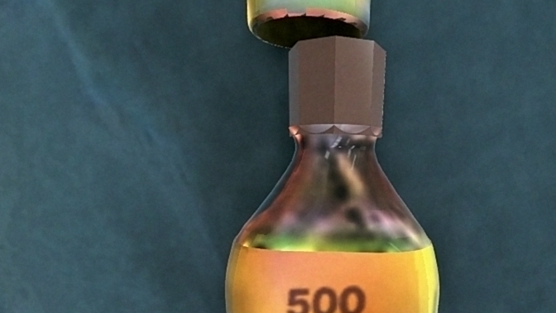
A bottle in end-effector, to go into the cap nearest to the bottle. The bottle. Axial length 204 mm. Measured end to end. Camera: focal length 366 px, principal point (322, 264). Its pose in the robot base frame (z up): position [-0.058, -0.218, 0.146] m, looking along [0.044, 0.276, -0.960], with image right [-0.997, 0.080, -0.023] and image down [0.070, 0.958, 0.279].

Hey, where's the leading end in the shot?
(336, 51)
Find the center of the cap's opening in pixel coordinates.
(308, 34)
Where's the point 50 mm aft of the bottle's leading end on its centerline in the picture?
(333, 225)
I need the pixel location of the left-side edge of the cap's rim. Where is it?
(256, 33)
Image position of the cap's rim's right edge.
(361, 35)
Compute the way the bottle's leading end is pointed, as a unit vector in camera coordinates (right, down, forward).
[0.01, -0.96, -0.27]
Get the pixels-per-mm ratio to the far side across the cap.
1.2
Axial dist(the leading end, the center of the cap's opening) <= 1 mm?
No
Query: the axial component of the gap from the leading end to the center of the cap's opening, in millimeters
4 mm
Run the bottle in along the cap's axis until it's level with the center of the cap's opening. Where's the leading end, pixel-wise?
(337, 37)
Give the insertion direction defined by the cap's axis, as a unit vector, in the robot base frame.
[-0.10, -1.00, 0.00]
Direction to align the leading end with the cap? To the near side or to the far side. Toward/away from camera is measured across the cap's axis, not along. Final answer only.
Near side
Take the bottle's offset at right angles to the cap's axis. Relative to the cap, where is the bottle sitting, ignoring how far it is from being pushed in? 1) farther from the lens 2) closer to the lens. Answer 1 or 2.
1
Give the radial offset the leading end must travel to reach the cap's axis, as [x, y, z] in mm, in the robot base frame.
[7.8, -0.8, 2.3]
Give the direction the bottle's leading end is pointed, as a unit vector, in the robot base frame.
[-0.09, -1.00, -0.01]
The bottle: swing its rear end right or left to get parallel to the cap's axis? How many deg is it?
Left, 0.3°
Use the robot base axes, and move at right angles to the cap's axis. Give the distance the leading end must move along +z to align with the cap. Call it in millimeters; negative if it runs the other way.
+2
